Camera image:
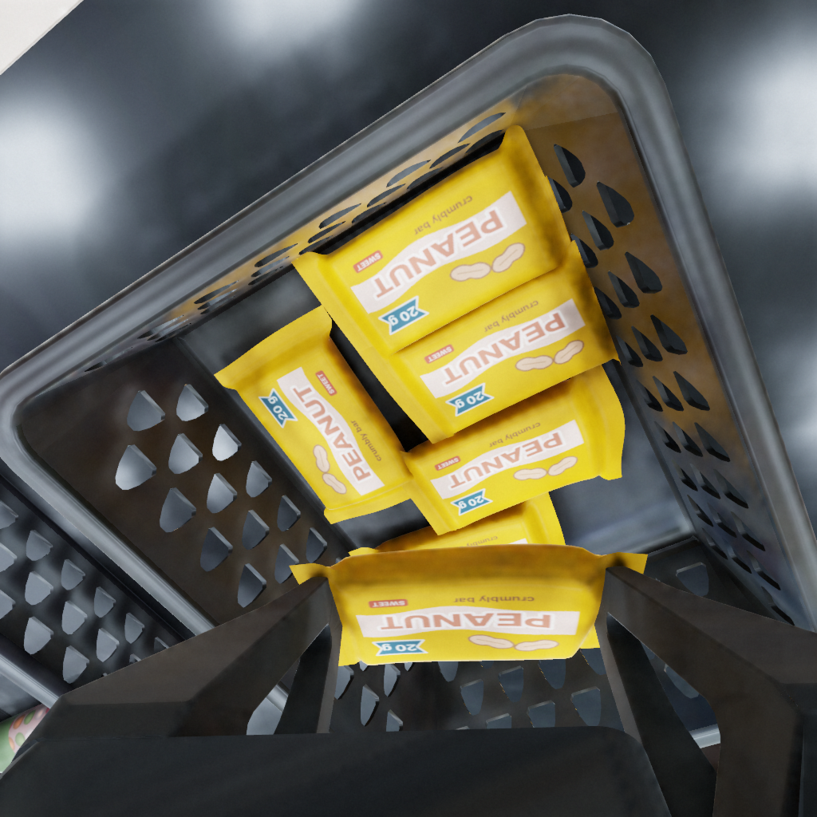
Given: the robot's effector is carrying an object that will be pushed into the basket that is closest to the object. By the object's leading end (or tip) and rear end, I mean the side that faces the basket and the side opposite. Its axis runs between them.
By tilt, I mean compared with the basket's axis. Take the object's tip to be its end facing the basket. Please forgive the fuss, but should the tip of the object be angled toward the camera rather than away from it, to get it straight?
No
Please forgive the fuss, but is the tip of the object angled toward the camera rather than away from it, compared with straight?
Yes
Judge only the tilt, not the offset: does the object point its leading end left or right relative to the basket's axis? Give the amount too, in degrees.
1.3 degrees right
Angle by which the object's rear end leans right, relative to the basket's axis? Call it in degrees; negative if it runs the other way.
-1.3
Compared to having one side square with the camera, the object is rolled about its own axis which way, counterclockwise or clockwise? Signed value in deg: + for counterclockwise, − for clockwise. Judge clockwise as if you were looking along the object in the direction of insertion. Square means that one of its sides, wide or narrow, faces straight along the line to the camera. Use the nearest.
2.3
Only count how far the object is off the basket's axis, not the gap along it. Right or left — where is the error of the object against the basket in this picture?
Left
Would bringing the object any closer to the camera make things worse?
Yes
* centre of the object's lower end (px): [464, 584]
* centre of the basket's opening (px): [470, 577]
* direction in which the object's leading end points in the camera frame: [0.04, -0.61, 0.79]
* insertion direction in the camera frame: [0.04, -0.50, 0.87]
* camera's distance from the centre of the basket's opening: 15.5 cm
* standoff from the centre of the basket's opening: 3.2 mm
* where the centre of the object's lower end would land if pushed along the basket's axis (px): [464, 575]
